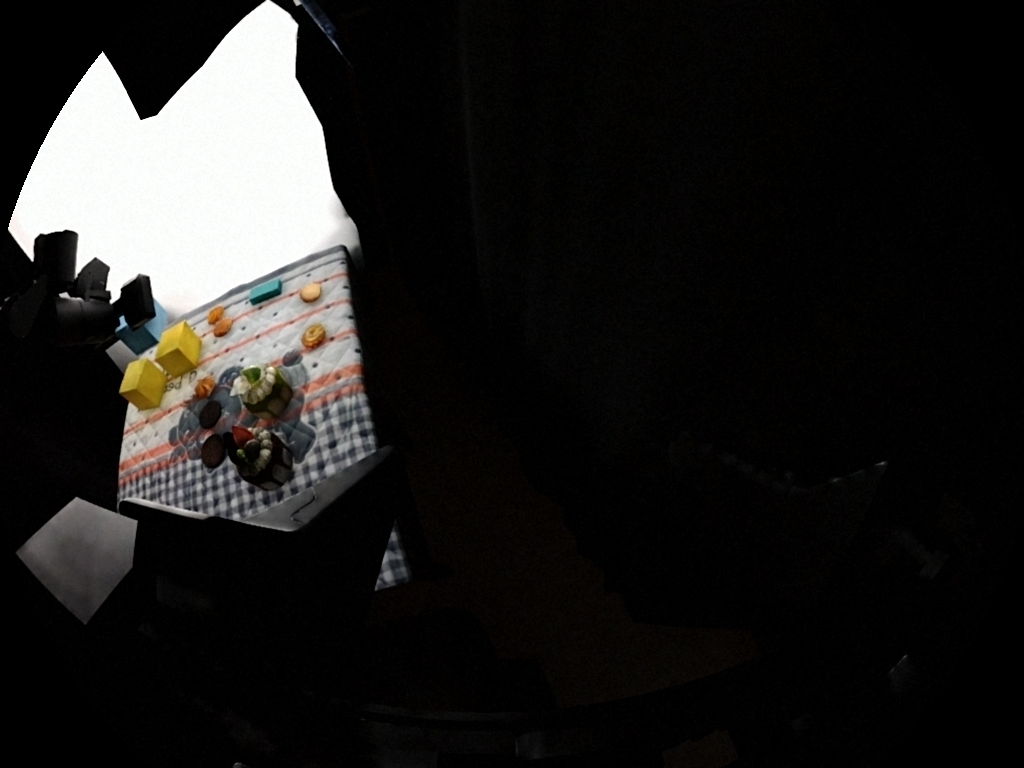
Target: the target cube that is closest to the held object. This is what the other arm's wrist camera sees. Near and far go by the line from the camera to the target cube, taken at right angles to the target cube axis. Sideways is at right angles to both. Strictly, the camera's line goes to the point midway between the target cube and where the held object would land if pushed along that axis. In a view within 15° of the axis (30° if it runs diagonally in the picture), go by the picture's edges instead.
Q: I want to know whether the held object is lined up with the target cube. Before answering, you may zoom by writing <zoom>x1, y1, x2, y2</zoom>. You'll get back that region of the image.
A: <zoom>120, 290, 220, 390</zoom>
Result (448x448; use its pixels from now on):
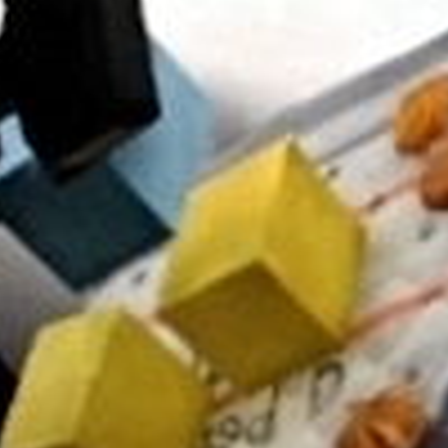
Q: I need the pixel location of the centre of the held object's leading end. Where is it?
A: (144, 200)
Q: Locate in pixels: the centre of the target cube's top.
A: (219, 223)
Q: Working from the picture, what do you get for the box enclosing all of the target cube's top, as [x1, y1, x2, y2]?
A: [151, 134, 290, 315]
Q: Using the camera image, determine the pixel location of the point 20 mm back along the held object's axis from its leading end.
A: (112, 166)
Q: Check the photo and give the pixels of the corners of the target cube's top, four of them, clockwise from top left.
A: (183, 192), (290, 134), (259, 257), (151, 315)
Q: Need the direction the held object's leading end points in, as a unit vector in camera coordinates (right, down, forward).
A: [-0.03, 0.49, 0.87]
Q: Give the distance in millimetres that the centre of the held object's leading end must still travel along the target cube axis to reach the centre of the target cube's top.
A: 34.0 mm
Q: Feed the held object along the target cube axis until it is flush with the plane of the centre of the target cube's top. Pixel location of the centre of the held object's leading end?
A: (198, 256)
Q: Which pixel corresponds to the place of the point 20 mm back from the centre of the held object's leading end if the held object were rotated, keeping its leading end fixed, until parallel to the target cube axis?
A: (112, 165)
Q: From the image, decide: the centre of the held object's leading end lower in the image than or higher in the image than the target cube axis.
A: lower
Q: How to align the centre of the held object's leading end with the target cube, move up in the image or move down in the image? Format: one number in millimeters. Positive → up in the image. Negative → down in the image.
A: 14.5
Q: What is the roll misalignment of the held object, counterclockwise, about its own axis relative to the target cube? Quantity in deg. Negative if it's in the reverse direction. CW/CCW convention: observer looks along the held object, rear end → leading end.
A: 0
